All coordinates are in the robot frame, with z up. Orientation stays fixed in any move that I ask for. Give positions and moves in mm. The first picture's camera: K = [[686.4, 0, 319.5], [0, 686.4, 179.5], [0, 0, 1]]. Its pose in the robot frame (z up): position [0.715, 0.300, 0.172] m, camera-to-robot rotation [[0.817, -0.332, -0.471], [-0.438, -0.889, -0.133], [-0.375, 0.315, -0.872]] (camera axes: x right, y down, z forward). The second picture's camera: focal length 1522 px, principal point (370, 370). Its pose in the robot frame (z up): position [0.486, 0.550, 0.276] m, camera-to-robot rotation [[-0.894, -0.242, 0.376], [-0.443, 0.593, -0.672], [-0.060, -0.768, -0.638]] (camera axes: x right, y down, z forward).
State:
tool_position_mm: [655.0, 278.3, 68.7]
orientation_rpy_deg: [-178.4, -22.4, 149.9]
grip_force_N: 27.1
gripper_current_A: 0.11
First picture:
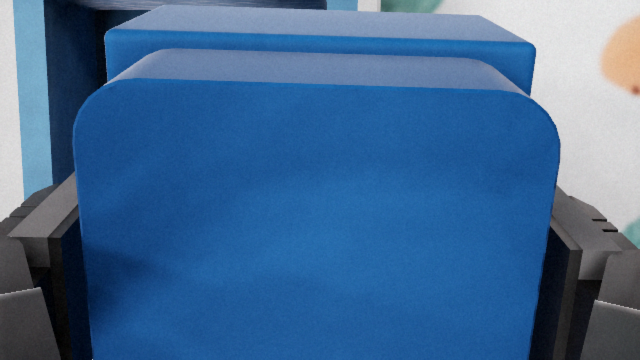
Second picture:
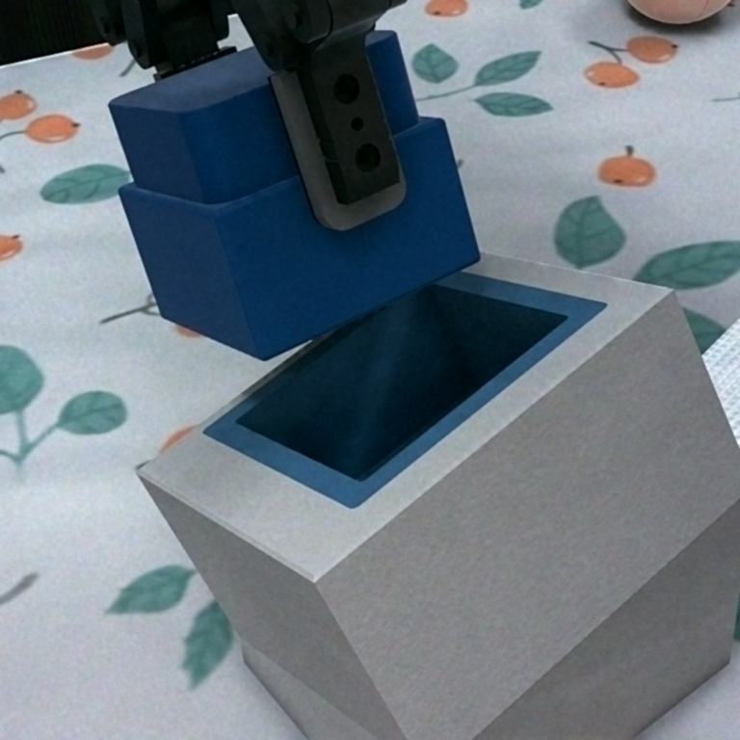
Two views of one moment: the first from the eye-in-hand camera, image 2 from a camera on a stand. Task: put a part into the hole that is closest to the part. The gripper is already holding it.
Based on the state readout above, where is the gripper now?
[655.0, 278.3, 68.7]
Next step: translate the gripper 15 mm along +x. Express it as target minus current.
[15.0, 0.0, 0.0]
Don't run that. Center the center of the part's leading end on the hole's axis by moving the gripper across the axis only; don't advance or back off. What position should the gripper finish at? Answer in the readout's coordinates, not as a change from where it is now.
[631.8, 295.0, 79.2]
